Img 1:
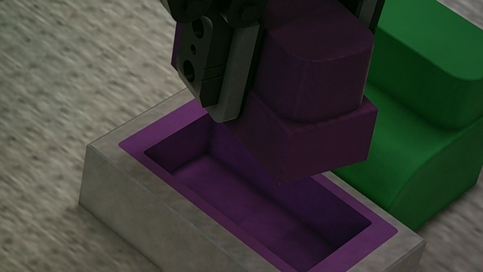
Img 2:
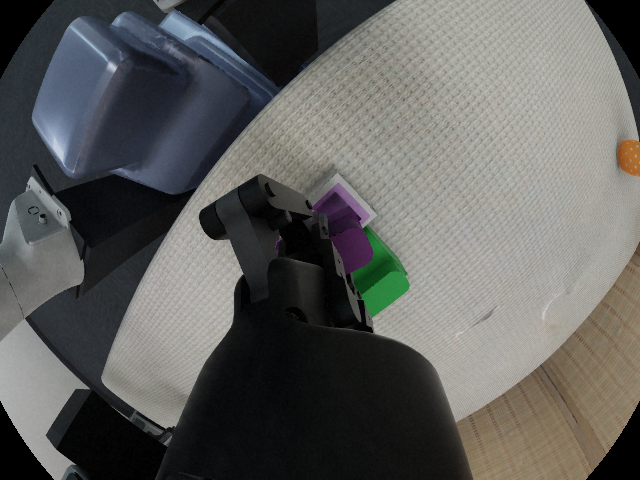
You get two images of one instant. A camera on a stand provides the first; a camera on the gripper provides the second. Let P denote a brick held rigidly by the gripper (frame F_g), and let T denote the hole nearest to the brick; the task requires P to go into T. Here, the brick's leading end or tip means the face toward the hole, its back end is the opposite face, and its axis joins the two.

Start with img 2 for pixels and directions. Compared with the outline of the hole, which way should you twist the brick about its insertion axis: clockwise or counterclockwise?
Twist it counterclockwise.
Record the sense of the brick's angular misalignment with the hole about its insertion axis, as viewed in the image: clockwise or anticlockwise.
clockwise
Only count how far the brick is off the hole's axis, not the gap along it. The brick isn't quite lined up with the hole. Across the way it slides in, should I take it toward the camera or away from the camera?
away
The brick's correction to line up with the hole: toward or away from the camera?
Away
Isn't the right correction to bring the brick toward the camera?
No
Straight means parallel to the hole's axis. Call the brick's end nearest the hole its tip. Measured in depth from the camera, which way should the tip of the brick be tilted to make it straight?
Toward the camera
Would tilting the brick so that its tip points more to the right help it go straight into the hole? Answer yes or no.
yes
